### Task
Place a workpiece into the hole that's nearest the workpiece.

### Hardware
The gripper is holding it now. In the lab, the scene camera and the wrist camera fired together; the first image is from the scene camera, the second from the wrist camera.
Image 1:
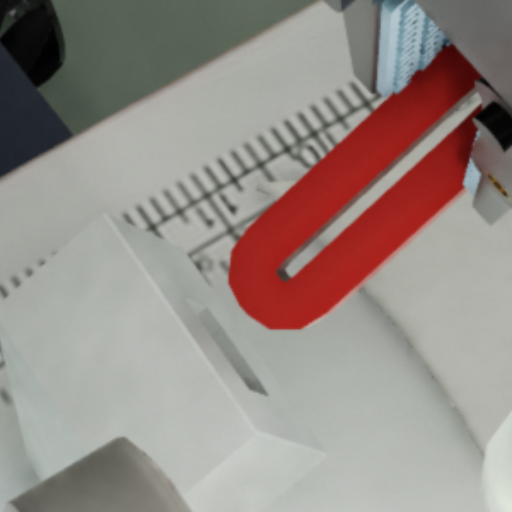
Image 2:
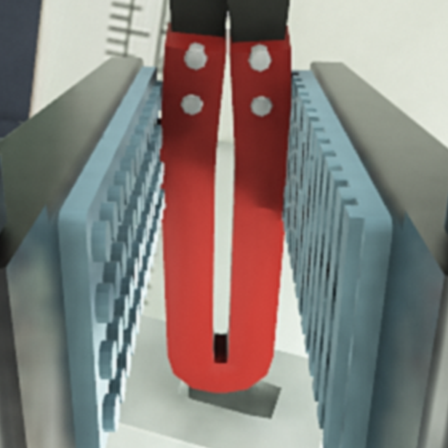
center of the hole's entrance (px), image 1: (227, 347)
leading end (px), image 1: (248, 308)
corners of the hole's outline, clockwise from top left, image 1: (184, 297), (208, 307), (271, 397), (248, 389)
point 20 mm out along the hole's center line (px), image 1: (318, 270)
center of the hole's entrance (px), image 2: (229, 390)
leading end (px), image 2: (219, 377)
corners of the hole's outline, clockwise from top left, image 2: (190, 361), (282, 386), (270, 421), (174, 394)
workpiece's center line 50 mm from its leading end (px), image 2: (225, 147)
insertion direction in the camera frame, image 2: [-0.06, 0.75, 0.66]
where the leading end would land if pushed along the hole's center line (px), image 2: (217, 403)
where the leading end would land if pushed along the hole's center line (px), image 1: (214, 338)
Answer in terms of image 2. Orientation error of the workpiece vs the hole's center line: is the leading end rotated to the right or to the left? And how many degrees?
right, 1.9°
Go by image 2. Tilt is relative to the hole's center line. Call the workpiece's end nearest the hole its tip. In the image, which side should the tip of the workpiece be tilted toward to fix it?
Left
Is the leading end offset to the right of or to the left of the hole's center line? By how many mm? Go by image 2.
left, 2.0 mm
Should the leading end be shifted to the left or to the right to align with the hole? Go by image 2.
right
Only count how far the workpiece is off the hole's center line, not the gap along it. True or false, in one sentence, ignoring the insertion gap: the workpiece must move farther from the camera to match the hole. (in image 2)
True, it must move farther from the camera.
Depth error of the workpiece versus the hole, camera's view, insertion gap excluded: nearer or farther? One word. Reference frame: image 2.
nearer
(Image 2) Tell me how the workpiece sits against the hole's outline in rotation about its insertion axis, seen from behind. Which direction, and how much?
Counterclockwise, 17.0 degrees
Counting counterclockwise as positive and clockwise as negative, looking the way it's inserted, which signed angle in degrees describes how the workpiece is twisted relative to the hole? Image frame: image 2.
17.0°
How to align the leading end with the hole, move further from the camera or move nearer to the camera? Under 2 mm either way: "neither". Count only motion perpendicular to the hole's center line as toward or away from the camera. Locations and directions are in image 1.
further
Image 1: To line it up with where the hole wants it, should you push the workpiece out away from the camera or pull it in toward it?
Push out
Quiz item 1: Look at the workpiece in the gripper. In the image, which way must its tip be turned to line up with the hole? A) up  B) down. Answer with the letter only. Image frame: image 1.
A
